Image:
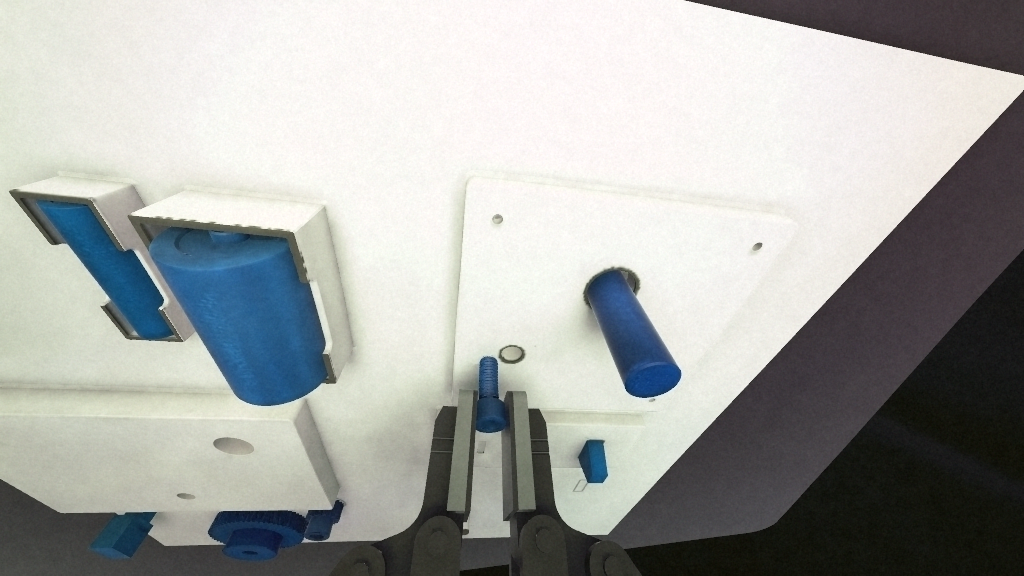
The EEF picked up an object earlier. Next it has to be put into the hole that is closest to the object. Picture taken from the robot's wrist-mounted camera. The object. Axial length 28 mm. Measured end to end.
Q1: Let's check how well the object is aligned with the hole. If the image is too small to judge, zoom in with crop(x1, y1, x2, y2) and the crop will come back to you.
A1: crop(440, 340, 550, 450)
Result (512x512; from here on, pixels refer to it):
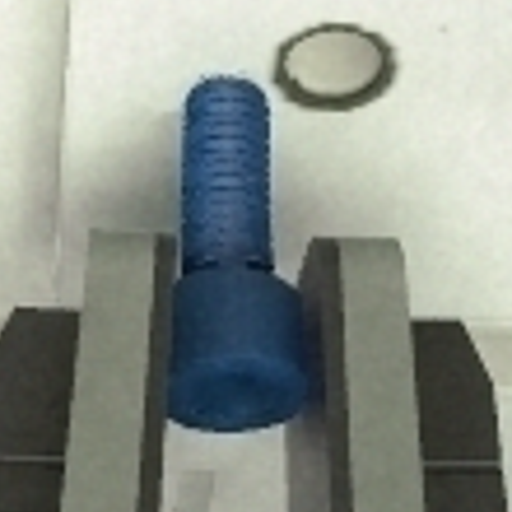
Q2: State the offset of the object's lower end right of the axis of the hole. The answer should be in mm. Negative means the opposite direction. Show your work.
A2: Leading end at (227, 102), hole at (333, 68)
Gap along the axis ≈ 0.8 mm
Pushed straight in, it lands at (227, 96)
Its miss has a component of 107.2 px left
Scale that way ≈ 10.92 px/mm
Offset = 107.2 / 10.92 = 9.8 mm
Answer: -9.8
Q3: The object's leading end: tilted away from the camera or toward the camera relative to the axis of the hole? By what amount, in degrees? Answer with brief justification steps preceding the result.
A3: If it were straight, the object would be seen about 50° from end-on
It's seen about 54° from end-on
Its rear end leans 54 - 50 = 4° away from the camera, so its leading end points toward the camera
Answer: Toward, 4°
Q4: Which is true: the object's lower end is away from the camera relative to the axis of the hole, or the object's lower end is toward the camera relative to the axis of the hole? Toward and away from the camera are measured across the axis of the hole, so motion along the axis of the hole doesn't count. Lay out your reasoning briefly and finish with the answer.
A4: Leading end at (227, 102), hole at (333, 68)
Gap along the axis ≈ 0.8 mm
Pushed straight in, it lands at (227, 96)
Its miss has a component of 21.9 px away from the camera
Scale that way ≈ 7.25 px/mm
Offset = 21.9 / 7.25 = 3.0 mm
Answer: Away
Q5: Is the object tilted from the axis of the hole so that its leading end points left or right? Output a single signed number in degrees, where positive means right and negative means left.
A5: 0
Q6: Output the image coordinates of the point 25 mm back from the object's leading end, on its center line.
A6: (231, 362)
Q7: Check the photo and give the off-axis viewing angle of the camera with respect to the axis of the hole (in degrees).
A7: 49°
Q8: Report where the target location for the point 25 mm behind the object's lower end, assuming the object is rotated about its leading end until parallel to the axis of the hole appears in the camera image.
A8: (228, 352)
